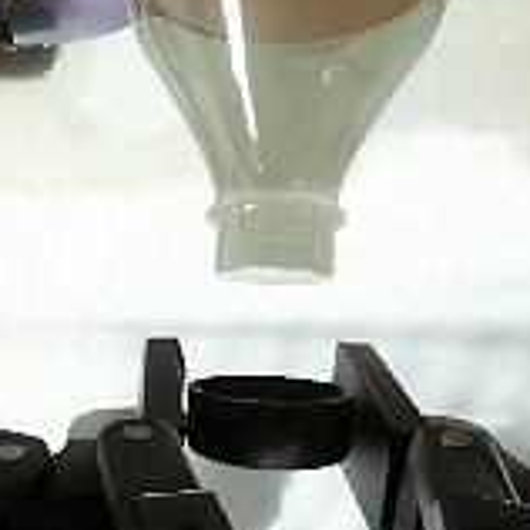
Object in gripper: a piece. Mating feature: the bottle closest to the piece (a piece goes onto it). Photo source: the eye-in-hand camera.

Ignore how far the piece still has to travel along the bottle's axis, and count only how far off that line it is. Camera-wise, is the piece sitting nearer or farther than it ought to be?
nearer

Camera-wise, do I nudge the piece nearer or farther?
farther

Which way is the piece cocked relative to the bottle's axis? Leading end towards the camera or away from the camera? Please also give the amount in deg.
10 degrees towards

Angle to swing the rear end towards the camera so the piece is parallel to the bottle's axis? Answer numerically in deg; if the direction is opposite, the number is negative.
+10

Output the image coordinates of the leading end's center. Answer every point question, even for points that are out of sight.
(269, 387)

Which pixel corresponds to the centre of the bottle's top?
(273, 278)

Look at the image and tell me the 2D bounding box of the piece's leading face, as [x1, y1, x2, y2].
[186, 374, 354, 403]

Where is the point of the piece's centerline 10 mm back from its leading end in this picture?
(267, 441)

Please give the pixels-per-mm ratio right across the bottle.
4.9

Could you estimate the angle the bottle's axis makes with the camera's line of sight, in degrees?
82

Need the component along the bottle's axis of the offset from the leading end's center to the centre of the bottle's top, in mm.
22

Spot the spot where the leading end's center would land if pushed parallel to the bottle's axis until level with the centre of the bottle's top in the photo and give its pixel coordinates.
(274, 266)

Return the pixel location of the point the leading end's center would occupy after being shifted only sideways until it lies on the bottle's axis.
(268, 388)
